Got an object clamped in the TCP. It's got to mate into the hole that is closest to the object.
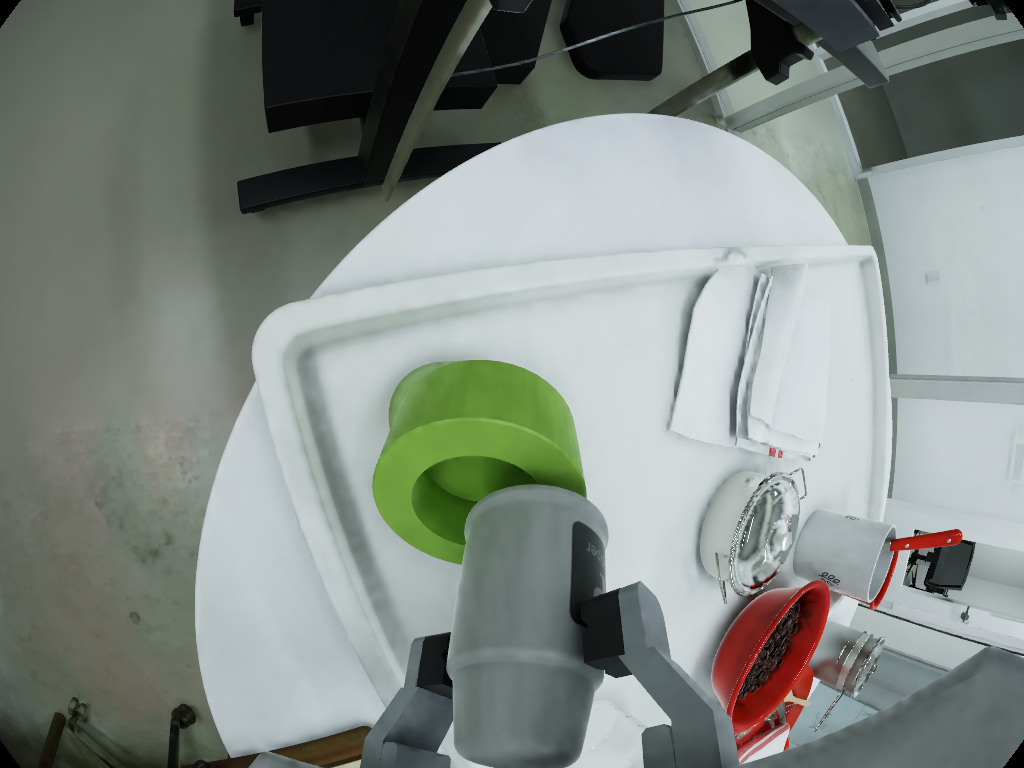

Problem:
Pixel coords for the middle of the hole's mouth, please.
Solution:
(478, 506)
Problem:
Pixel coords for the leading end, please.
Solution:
(536, 534)
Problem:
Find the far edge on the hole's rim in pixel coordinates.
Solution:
(479, 547)
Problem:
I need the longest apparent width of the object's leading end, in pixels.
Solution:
142 px
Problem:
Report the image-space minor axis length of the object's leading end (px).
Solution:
92 px
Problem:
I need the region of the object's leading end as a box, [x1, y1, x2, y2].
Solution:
[465, 483, 607, 575]
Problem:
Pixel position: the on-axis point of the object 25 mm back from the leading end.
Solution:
(531, 600)
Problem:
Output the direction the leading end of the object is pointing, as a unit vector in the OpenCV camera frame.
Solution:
[0.10, -0.49, 0.87]
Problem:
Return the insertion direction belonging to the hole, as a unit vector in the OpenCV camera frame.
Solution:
[0.01, -0.51, 0.86]
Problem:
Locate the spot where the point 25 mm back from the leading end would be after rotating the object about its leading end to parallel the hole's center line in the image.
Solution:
(538, 601)
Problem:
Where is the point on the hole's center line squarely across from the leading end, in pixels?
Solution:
(475, 535)
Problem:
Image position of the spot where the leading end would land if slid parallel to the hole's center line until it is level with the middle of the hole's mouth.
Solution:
(535, 505)
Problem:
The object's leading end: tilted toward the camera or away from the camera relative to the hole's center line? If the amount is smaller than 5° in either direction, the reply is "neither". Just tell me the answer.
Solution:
neither
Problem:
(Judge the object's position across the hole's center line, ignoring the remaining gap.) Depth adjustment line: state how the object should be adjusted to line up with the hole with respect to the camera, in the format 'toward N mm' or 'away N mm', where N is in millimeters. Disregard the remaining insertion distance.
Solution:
away 1.6 mm
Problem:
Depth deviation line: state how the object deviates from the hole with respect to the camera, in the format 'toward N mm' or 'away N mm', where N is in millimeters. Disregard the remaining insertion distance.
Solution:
toward 1.6 mm
